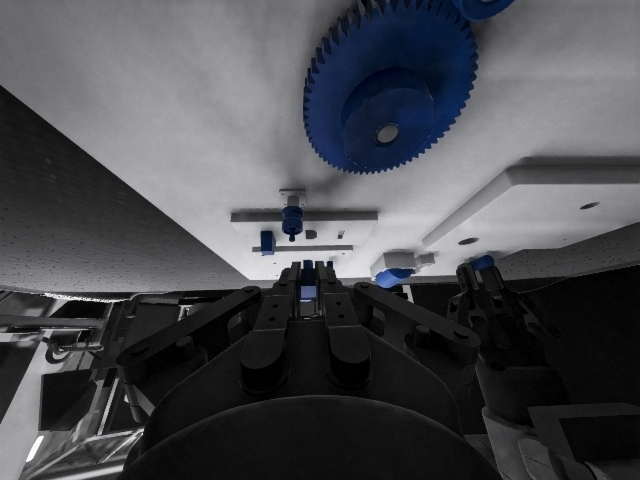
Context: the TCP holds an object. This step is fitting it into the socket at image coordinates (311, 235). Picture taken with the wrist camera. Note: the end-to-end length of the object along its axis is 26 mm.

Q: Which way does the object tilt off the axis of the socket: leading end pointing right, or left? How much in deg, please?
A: left, 1°

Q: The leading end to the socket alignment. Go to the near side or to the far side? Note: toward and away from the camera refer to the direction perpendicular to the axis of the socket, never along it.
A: near side

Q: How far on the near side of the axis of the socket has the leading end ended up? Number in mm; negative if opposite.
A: -9.7

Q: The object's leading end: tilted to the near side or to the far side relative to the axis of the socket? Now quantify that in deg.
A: far side, 15°

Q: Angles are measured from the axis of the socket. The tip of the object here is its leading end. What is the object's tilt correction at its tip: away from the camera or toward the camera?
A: The tip needs 15° toward the camera.

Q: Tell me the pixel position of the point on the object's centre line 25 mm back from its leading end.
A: (308, 291)

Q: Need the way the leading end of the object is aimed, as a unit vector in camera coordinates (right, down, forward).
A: [-0.06, -0.77, 0.64]

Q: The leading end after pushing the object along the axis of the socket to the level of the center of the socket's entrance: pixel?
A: (307, 239)

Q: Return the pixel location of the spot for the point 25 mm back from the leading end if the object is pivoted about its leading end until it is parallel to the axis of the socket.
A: (308, 293)
